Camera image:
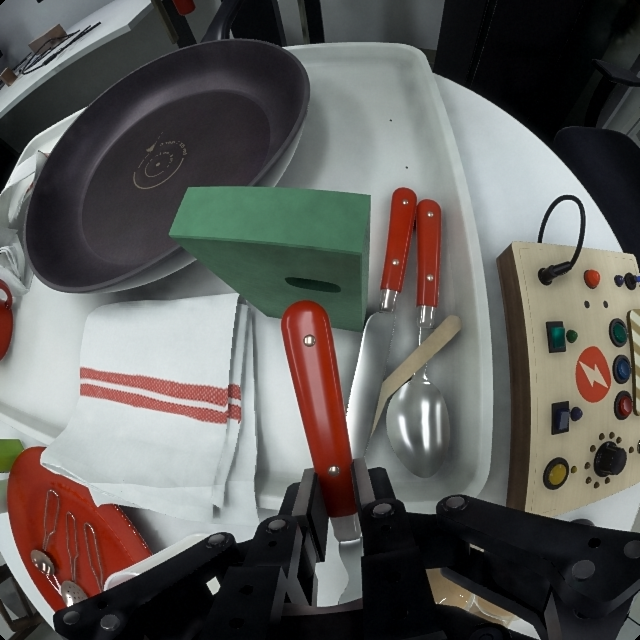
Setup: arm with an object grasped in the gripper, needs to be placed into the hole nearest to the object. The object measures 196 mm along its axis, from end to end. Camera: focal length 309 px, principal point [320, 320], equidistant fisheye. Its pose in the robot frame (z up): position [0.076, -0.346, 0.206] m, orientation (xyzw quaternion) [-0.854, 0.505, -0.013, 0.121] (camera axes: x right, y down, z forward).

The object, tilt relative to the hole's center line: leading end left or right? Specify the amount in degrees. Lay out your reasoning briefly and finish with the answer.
Leading end at [300, 301]
50 mm back along its center line: [325, 426]
If it were straight, that would be at [274, 426]
The difference has a component of 50.2 px right
At about 2.61 px/mm, that's 50.2 / 2.61 = 19.2 mm
Its rear end leans asin(19.2 / 50) = 23° that way, so its leading end points left
Answer: 23° left

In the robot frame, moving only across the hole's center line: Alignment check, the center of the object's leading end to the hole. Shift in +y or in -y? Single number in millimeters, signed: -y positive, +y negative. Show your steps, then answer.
Move right ≈ 3.3 mm, along [0.30, -0.93, -0.20]
Move away from the camera ≈ -2.3 mm, along [-0.06, 0.19, -0.98]
y: 3.3 × -0.93 + -2.3 × 0.19 = -3.5 mm
Answer: 3.5

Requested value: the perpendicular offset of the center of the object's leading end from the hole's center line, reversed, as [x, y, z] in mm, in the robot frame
[1.1, -3.5, 1.6]

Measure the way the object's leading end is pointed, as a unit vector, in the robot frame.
[0.76, 0.65, 0.05]

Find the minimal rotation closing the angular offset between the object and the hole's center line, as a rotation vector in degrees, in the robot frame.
[-1, 3, -22]
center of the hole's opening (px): [312, 285]
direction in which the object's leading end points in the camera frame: [-0.20, -0.96, 0.19]
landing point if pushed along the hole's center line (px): [304, 285]
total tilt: 23°
